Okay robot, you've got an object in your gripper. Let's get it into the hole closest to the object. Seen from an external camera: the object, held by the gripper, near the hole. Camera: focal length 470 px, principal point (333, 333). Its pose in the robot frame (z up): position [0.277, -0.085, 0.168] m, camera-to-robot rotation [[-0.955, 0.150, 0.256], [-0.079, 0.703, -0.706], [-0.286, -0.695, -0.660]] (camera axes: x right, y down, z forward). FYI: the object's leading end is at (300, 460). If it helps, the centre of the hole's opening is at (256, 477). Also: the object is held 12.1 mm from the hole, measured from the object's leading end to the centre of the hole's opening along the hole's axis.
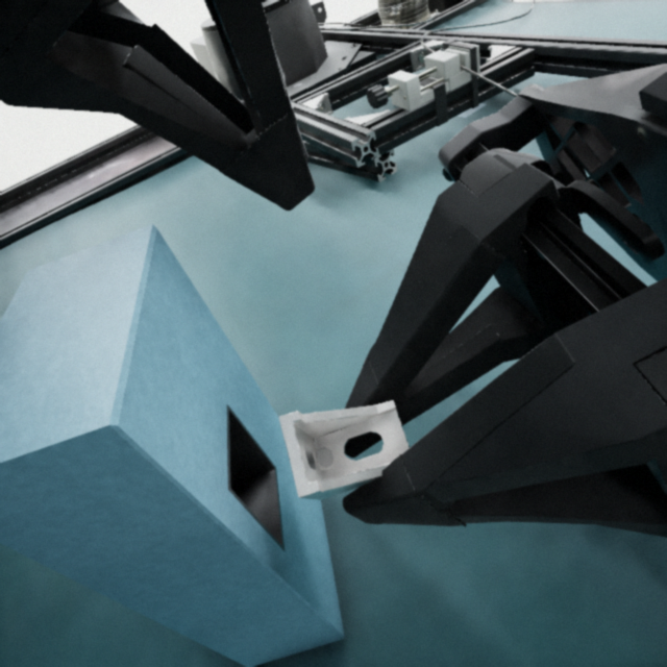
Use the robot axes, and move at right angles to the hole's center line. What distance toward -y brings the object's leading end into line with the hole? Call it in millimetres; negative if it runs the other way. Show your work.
Move toward the bottom of the picture ≈ 0.6 mm, along [-0.21, 0.79, -0.58]
Move away from the viewer ≈ 0.0 mm, along [0.15, -0.56, -0.82]
y: 0.6 × 0.79 + 0.0 × -0.56 = 0.5 mm
Final answer: -0.5
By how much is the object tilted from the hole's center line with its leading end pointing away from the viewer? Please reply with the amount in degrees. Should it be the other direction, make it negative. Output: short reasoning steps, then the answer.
If it were straight, the object would be seen about 78° from end-on
It's seen about 80° from end-on
Its back end leans 80 - 78 = 2° away from the viewer, so its leading end points toward the viewer
Final answer: -2
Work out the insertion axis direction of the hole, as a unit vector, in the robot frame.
[0.97, 0.26, 0.00]
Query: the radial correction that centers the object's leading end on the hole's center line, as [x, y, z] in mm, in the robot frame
[-0.1, 0.5, -0.3]
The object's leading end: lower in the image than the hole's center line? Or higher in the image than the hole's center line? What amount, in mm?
0.6 mm higher
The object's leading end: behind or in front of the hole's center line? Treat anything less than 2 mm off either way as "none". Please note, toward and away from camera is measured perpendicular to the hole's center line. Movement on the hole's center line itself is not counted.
none
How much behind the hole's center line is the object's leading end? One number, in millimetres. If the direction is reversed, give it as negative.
0.0
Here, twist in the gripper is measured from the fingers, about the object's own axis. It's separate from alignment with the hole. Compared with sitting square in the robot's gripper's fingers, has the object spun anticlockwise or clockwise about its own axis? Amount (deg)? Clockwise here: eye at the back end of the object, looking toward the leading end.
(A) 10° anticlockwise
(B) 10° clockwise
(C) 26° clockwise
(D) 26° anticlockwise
D
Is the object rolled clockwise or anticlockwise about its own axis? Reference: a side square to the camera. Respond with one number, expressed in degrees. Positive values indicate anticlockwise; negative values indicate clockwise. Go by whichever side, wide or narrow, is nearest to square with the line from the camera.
-7
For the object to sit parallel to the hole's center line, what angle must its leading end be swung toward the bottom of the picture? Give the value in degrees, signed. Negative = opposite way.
+1
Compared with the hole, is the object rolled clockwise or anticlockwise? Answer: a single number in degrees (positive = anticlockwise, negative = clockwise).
+27
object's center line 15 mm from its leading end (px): (356, 442)
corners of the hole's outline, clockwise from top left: (229, 407), (274, 468), (282, 545), (230, 490)
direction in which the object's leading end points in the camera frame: [-0.95, 0.31, 0.03]
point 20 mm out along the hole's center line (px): (330, 453)
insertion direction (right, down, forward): [-0.94, 0.33, 0.06]
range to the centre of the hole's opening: 12.6 cm
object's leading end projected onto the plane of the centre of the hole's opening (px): (255, 475)
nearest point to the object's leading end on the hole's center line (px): (301, 463)
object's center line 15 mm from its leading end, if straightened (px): (356, 442)
